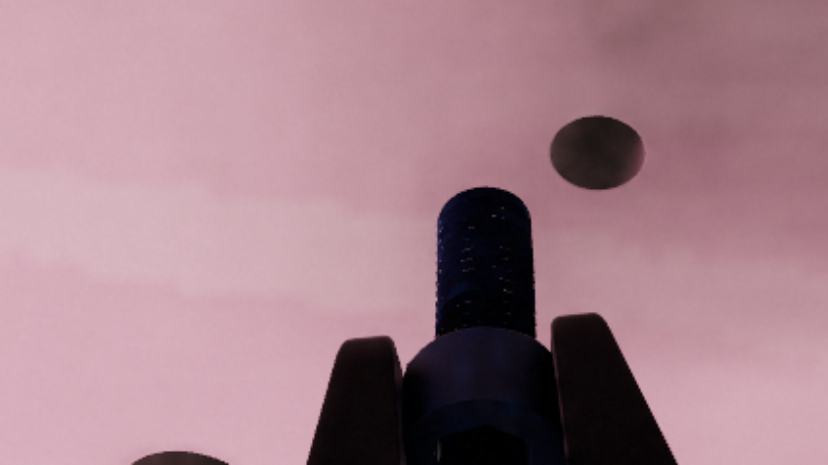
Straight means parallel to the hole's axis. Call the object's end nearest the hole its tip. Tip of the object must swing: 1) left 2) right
2
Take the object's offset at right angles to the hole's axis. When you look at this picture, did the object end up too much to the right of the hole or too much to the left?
left
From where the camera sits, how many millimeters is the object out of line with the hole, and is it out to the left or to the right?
10 mm, to the left
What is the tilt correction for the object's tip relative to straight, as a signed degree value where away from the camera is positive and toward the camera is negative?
-3°
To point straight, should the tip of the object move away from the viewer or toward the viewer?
toward
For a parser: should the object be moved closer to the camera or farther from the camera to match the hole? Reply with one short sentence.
It should be moved farther from the camera.
